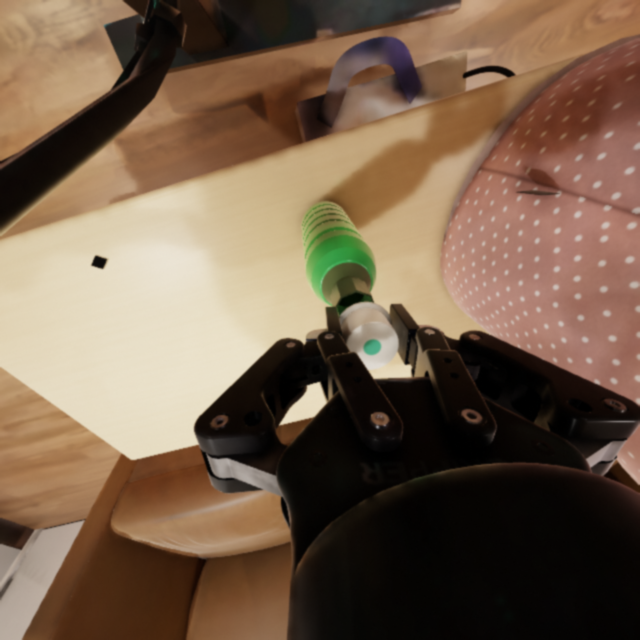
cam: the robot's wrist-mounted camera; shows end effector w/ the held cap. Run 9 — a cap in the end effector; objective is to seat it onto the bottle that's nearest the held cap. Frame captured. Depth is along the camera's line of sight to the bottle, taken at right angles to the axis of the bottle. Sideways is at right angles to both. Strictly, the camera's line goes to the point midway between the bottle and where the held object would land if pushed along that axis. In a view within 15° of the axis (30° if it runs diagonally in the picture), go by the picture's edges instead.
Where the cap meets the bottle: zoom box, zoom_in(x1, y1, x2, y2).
zoom_in(280, 280, 390, 390)
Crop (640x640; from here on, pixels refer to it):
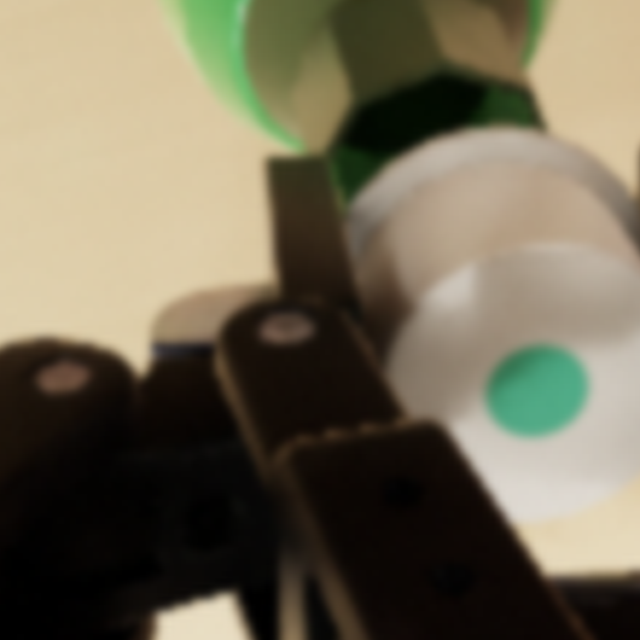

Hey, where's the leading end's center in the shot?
(484, 282)

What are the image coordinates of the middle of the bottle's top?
(435, 172)

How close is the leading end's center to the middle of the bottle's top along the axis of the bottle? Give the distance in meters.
0.019 m

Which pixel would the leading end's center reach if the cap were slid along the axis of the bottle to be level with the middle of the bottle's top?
(447, 185)

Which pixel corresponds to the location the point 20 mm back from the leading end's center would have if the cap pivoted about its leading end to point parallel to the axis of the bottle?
(531, 405)

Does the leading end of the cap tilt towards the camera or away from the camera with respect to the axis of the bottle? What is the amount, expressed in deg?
away, 11 deg

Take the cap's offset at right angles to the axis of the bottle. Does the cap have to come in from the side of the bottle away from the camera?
Yes
